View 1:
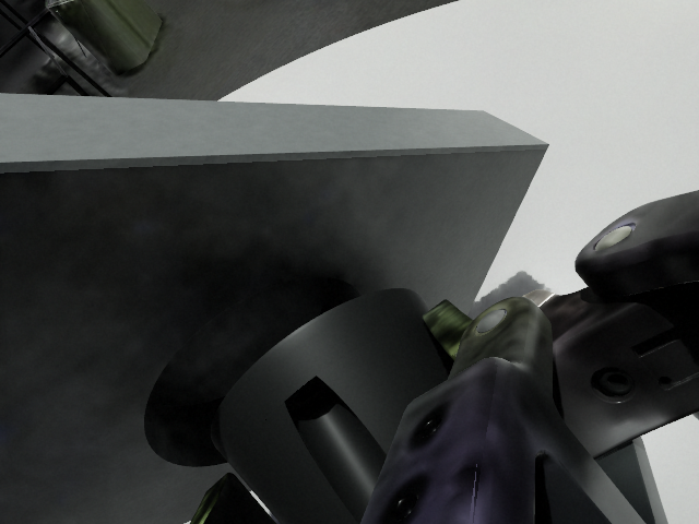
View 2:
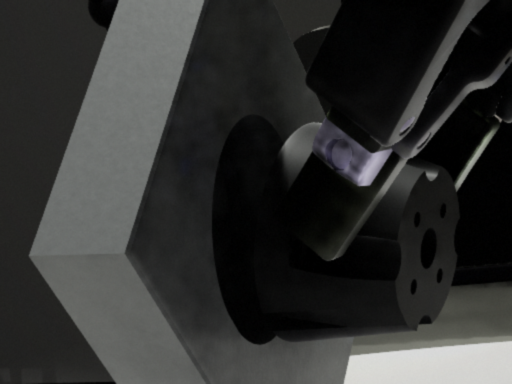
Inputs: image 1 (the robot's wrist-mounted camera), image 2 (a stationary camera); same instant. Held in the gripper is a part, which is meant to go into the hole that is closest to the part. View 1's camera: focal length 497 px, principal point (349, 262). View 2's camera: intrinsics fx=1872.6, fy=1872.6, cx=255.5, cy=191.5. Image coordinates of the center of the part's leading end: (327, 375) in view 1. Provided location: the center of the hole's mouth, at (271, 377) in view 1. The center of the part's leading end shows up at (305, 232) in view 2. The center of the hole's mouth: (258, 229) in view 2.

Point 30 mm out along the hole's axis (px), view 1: (335, 470)
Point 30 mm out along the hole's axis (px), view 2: (359, 226)
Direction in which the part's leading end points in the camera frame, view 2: [-0.88, -0.11, 0.46]
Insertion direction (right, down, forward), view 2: [-0.92, 0.04, 0.38]
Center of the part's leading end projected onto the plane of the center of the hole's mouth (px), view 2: (274, 233)
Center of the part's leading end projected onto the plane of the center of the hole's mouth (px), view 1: (307, 350)
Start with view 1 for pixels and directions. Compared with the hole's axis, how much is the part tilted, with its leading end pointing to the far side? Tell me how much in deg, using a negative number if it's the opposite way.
-9
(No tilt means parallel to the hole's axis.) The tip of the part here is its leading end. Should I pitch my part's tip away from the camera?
Yes.
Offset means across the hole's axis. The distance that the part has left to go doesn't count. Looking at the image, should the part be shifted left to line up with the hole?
Yes
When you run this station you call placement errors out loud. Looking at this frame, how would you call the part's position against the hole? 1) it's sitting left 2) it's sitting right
2
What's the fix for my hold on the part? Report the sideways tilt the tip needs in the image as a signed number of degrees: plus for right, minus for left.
-4°
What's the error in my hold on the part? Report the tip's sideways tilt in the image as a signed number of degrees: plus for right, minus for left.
4°
